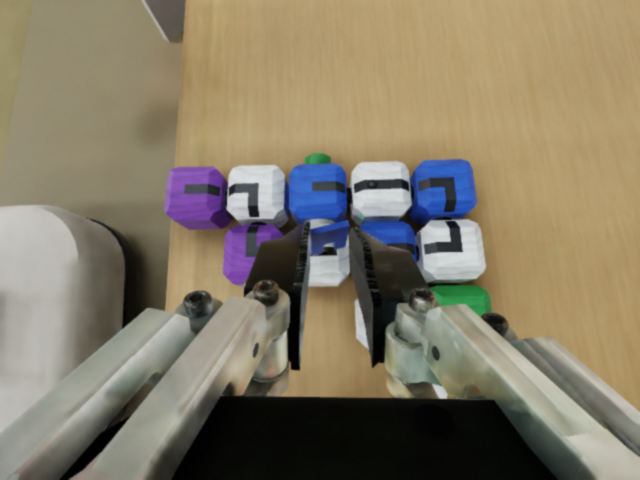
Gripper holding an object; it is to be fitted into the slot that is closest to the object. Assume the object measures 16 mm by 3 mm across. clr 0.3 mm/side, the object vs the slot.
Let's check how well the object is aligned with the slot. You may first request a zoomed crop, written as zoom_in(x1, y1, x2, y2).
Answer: zoom_in(280, 180, 390, 290)
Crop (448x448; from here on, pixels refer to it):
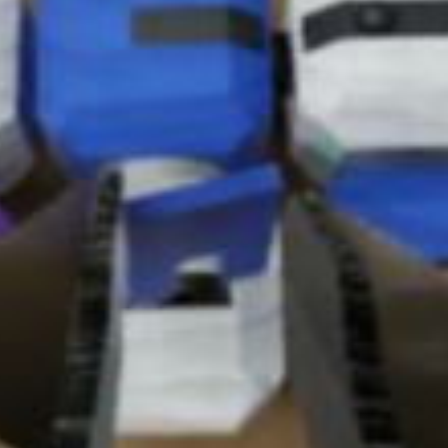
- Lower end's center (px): (194, 288)
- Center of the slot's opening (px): (157, 289)
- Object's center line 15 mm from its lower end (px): (199, 227)
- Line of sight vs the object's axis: 24°
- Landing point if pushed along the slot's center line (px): (194, 294)
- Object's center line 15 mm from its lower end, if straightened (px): (192, 259)

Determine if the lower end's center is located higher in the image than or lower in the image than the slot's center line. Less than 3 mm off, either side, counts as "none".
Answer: none

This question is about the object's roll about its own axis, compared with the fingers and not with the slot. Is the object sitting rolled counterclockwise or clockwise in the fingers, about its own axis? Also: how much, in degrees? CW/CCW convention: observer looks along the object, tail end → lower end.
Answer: 18° counterclockwise

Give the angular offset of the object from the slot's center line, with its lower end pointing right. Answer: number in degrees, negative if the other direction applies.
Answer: -3

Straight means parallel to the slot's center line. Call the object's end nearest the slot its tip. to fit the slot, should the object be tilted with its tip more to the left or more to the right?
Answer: right

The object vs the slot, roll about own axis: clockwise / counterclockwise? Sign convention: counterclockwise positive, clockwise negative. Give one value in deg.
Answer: 16

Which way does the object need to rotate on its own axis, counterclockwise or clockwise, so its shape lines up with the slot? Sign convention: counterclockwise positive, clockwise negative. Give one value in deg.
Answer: -16

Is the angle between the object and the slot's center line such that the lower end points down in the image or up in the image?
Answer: Down

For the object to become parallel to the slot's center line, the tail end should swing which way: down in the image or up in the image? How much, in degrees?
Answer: 13° down
